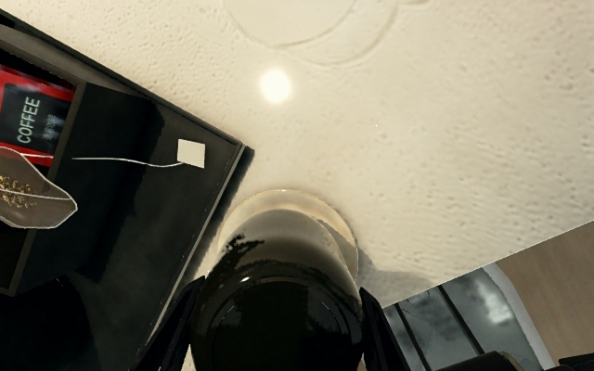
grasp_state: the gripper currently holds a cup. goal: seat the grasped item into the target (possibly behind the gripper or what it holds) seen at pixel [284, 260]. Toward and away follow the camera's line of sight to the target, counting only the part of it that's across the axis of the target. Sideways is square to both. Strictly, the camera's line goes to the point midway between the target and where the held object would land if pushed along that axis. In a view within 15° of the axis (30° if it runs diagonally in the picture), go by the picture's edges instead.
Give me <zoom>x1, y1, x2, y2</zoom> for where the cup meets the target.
<zoom>160, 61, 470, 371</zoom>
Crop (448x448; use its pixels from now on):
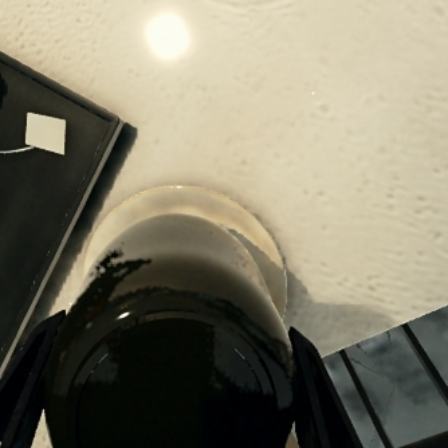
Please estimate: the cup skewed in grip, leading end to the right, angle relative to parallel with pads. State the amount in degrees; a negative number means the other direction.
-1
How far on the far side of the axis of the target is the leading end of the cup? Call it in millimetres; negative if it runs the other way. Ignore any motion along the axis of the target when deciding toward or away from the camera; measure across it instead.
-1.0
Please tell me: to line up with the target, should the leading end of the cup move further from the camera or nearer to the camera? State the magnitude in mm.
Further, 1.0 mm
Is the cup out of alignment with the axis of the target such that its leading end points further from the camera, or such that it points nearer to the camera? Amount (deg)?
Further, 9 degrees
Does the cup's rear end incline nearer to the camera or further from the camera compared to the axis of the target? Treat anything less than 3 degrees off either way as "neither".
Nearer
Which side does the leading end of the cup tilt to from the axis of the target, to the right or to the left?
Left
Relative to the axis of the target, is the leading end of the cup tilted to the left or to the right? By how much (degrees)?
Left, 8 degrees
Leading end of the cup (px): (174, 297)
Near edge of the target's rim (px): (220, 201)
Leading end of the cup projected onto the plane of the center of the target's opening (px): (180, 286)
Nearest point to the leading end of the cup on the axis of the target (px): (175, 299)
